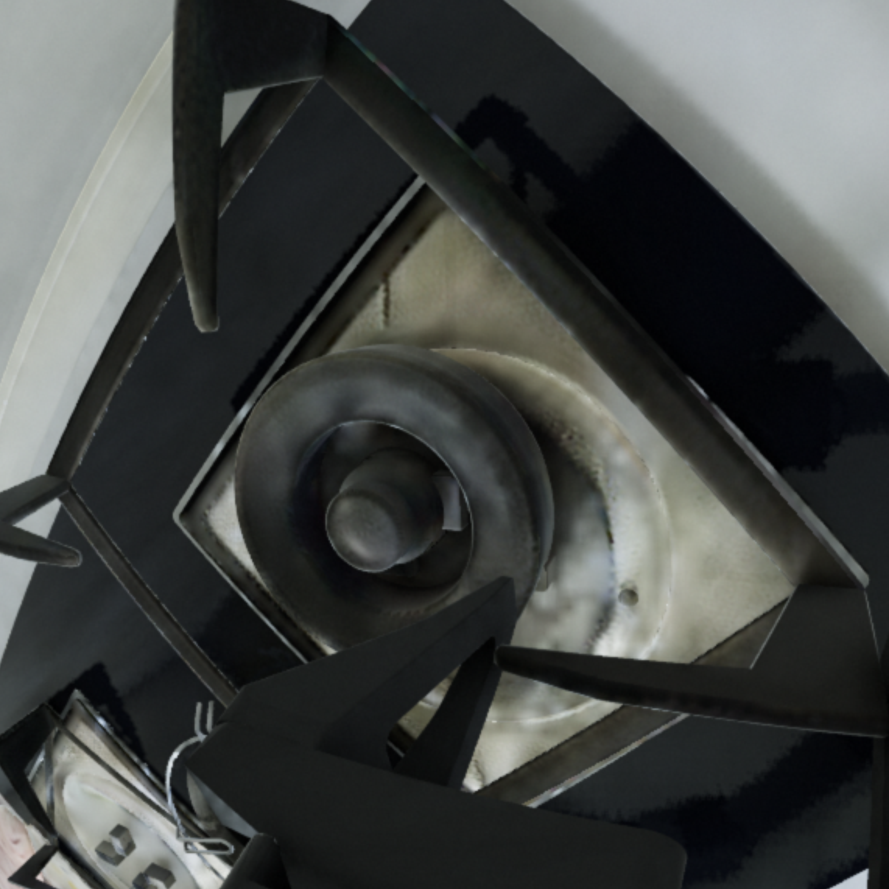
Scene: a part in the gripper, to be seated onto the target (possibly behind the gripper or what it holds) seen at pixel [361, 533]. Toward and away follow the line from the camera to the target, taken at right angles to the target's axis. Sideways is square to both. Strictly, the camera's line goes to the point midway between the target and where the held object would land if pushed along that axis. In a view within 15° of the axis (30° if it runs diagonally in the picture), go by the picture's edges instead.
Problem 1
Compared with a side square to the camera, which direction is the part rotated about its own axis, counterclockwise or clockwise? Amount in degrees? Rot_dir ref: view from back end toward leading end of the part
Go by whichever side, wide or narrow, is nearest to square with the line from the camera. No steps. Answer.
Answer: 8 degrees counterclockwise
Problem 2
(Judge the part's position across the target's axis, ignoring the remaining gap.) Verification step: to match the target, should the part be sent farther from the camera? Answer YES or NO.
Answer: YES
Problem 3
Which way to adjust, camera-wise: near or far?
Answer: Far.
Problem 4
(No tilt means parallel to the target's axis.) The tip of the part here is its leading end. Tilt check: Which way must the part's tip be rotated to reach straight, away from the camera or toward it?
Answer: The tip must be rotated 2° away from the camera.
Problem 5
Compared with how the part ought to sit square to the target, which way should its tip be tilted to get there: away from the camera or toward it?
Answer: Away from the camera
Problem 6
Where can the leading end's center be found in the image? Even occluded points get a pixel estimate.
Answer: (342,529)
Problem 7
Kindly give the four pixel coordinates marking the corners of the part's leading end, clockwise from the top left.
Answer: (325,8), (871,595), (392,870), (44,477)
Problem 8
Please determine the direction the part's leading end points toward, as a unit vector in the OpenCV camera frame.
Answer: [0.28, -0.30, 0.91]
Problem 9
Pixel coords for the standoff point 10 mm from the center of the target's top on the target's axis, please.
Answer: (348,543)
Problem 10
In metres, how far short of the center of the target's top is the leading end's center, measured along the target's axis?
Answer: 0.0263 m
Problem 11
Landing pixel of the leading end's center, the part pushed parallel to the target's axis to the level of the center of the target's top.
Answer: (379,501)
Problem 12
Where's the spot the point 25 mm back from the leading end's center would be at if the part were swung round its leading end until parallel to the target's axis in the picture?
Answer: (301,561)
